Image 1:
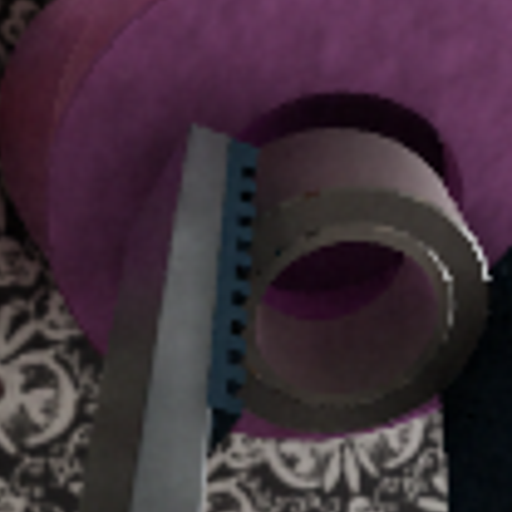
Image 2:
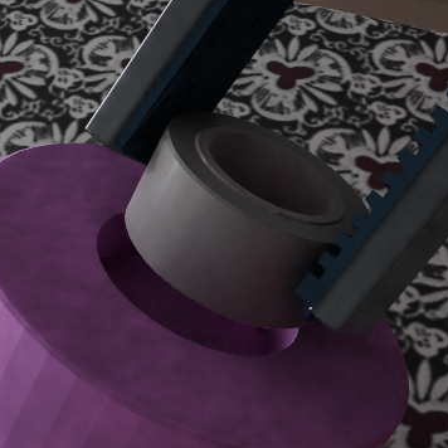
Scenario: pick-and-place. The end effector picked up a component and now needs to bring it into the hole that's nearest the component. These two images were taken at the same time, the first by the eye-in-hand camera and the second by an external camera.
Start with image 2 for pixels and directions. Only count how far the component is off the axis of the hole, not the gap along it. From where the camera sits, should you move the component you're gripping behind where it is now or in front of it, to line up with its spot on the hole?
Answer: In front
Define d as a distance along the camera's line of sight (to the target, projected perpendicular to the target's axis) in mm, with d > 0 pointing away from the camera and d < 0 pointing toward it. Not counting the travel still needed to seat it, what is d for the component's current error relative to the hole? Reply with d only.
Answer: 3.2
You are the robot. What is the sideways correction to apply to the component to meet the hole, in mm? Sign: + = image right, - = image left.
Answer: -2.0 mm
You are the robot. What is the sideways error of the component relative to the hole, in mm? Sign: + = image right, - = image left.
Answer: +2.0 mm
